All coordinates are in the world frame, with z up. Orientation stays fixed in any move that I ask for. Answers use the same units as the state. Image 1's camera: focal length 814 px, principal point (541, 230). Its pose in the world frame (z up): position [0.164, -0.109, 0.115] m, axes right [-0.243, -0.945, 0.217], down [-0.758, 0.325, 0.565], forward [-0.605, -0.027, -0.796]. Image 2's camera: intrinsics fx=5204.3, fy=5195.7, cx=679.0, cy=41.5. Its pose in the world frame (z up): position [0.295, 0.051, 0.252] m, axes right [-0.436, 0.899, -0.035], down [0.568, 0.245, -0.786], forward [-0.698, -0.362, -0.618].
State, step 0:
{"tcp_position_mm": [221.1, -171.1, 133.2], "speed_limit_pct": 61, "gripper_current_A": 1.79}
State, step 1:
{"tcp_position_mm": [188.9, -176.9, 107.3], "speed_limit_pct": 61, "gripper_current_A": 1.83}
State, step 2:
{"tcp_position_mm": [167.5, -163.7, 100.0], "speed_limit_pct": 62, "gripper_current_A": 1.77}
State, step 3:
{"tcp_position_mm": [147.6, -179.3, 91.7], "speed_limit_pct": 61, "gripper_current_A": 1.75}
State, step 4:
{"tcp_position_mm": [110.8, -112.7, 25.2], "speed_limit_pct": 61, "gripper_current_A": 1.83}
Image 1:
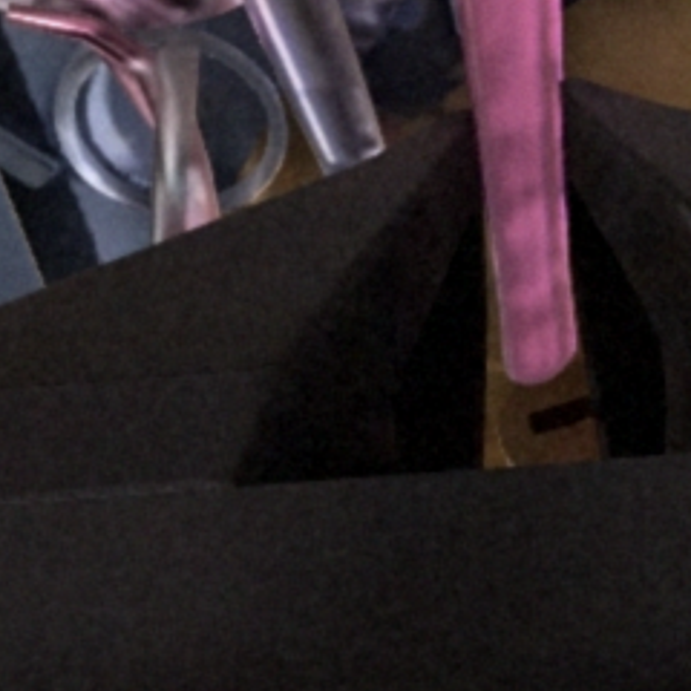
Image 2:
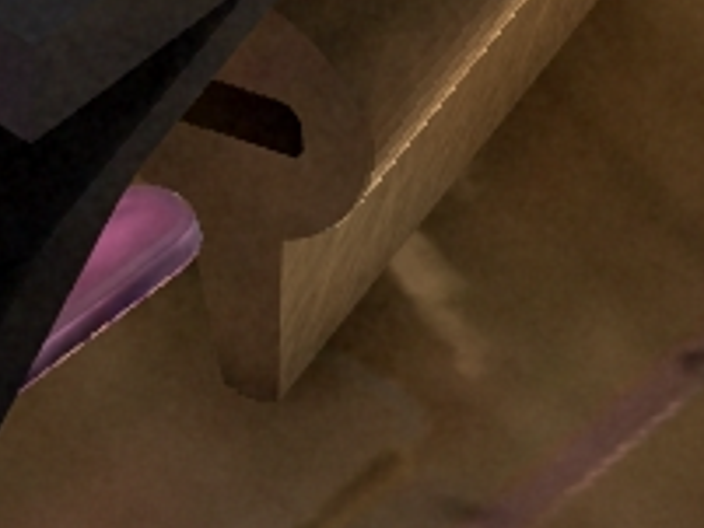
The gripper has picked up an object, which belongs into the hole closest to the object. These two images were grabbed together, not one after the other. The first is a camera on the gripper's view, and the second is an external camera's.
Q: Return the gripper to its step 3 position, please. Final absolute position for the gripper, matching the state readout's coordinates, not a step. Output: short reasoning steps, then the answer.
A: Now at [110.8, -112.7, 25.2]
Move by [36.8, -66.6, 66.5]
x: 110.8 + 36.8 = 147.6
y: -112.7 - 66.6 = -179.3
z: 25.2 + 66.5 = 91.7
Answer: [147.6, -179.3, 91.7]
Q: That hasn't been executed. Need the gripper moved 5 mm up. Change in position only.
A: [0.0, 0.0, 5.0]
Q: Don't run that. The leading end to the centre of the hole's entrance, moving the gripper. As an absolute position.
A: [101.0, -114.5, 25.4]
